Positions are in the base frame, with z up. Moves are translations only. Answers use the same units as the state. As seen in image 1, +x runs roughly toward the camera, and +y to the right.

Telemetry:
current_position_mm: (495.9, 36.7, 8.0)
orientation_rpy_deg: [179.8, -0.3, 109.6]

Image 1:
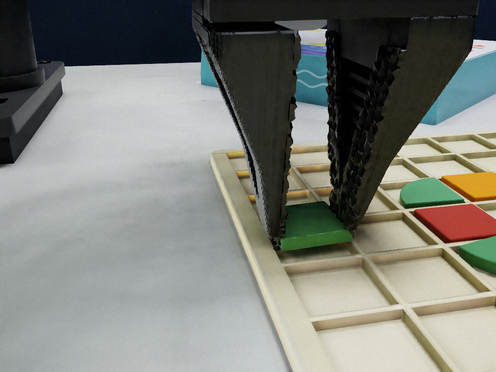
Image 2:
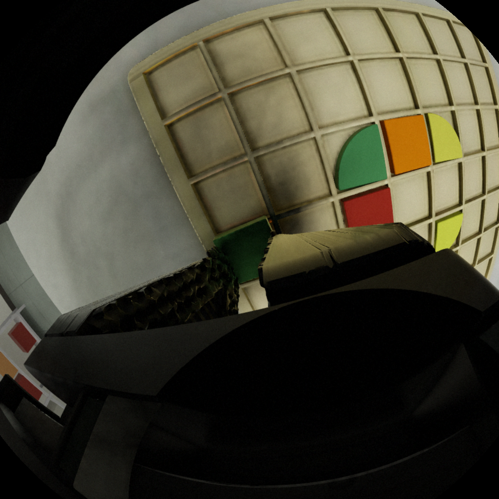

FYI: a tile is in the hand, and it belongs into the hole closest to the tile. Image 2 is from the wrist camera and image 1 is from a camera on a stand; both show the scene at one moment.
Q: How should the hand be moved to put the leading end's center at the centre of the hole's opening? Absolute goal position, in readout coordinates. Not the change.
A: (500.3, 38.3, 6.6)
